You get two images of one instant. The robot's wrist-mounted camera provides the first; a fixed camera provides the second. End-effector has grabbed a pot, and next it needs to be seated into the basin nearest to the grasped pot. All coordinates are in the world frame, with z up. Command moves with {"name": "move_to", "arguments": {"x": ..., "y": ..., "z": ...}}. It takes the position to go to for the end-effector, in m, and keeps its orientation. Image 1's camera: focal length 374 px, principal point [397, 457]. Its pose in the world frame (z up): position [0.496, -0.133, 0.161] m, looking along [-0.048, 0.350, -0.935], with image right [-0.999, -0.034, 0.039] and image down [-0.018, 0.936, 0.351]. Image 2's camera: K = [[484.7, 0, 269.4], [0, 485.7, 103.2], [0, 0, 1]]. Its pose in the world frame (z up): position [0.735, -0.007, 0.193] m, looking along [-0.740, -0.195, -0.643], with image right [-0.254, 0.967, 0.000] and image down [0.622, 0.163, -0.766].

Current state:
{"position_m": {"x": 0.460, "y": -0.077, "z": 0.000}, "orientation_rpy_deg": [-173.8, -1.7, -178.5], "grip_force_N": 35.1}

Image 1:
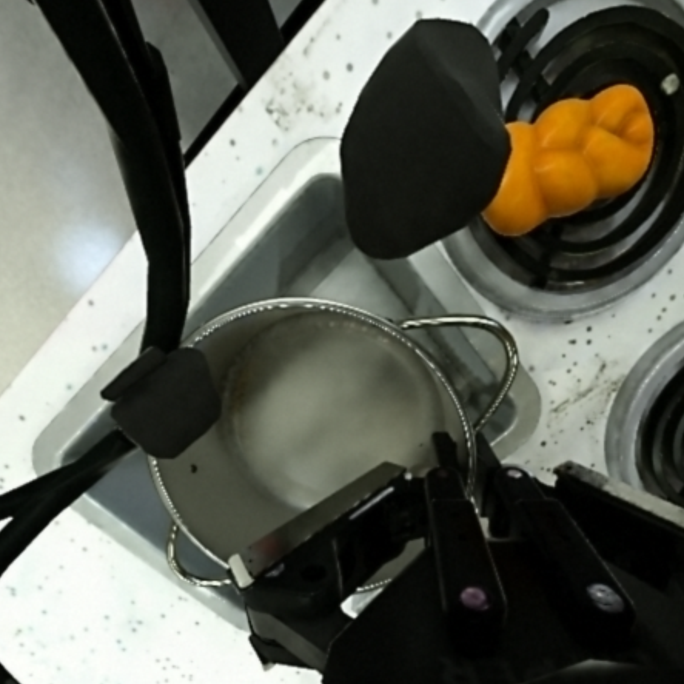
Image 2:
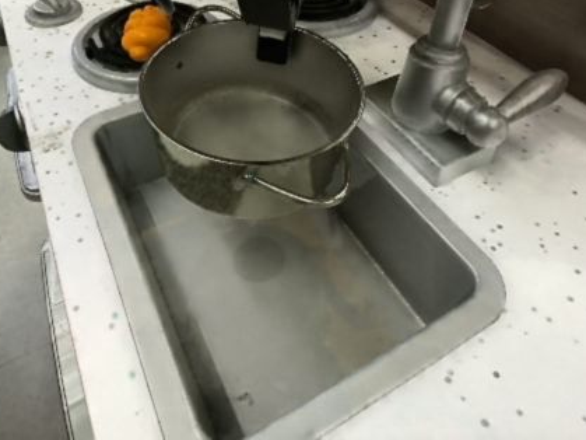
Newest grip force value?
35.1 N
